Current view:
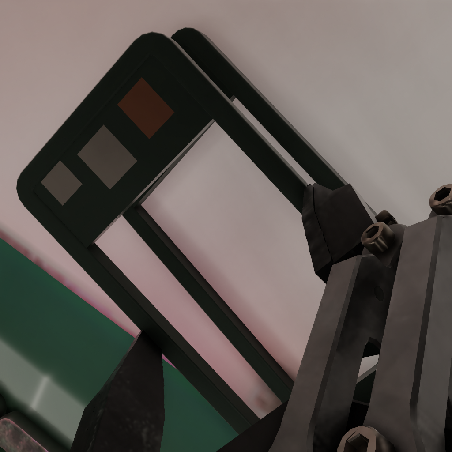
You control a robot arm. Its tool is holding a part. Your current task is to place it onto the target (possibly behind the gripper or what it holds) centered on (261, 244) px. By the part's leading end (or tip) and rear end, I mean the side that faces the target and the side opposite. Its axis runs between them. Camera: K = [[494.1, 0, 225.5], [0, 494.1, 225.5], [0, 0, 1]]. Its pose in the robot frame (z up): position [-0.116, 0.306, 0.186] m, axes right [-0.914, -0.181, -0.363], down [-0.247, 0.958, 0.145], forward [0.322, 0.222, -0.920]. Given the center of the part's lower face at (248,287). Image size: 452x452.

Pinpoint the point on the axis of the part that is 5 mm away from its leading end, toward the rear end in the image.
(246,291)
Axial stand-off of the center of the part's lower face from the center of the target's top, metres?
0.0222 m
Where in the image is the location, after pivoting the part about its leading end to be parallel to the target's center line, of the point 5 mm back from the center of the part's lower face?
(244,290)
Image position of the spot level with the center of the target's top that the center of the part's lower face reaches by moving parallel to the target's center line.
(267,272)
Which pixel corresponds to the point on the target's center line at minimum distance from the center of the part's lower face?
(241,256)
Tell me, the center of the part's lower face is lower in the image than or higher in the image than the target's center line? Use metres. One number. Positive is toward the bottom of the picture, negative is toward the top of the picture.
+0.0106
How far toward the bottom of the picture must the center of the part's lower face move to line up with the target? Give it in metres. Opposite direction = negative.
-0.0106
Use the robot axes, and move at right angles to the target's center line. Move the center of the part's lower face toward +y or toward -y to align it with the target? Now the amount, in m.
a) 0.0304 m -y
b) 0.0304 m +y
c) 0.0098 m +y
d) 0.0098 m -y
d
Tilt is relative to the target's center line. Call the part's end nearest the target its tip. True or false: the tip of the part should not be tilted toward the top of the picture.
True
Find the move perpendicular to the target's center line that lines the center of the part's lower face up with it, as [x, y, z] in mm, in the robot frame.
[4.7, -9.8, 0.0]
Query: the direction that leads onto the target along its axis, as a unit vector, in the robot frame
[0.00, 0.00, -1.00]
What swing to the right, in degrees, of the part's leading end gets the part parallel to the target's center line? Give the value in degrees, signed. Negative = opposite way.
+10
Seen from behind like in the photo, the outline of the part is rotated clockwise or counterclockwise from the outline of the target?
clockwise
